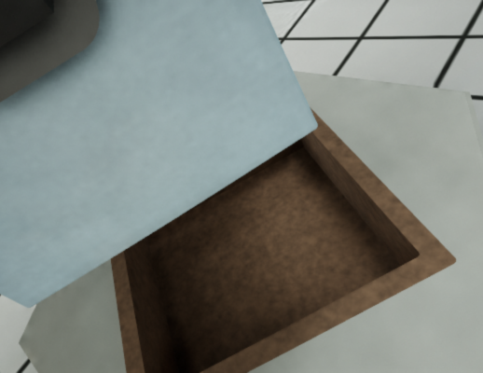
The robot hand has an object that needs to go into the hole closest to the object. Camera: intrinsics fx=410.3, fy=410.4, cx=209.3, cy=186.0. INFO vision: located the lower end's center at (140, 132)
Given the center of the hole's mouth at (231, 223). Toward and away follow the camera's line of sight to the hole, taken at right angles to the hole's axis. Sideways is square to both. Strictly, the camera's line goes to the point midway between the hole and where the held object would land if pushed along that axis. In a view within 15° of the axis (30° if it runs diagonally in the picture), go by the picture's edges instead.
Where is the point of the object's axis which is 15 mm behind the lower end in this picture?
(104, 91)

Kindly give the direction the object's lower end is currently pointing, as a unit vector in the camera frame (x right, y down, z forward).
[0.47, 0.57, 0.67]

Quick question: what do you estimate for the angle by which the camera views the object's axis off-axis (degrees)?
60

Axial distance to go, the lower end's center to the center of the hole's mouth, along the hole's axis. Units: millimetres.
36.7 mm

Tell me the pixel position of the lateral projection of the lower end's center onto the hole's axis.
(174, 139)

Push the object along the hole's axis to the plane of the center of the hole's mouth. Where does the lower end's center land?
(200, 211)

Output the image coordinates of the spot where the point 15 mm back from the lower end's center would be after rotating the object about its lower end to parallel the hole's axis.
(108, 88)

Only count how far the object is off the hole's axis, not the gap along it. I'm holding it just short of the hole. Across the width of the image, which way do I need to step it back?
To the right.

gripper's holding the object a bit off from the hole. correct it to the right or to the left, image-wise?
to the right

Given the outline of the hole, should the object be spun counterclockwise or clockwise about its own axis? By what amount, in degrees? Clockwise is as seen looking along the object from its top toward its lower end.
1 degree counterclockwise

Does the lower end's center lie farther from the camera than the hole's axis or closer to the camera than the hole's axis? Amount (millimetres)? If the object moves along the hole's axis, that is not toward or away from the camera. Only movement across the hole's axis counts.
12.1 mm farther
